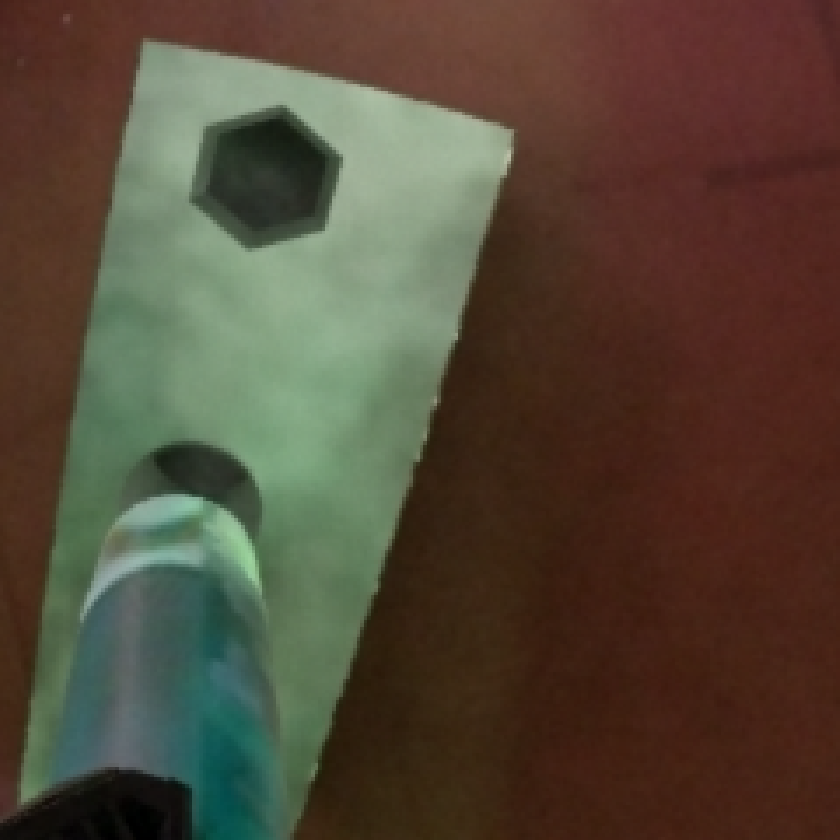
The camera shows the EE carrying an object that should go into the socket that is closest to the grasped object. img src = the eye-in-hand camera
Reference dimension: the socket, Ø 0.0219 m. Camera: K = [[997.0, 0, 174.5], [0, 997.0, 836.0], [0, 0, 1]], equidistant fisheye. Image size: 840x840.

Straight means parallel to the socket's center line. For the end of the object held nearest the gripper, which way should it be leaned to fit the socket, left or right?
left
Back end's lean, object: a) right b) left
a
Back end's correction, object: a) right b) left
b
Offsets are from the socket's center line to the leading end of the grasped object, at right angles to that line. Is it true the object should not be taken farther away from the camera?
No
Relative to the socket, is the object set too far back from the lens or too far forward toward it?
Too far forward toward the lens, 2.4 mm.
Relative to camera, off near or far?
Near
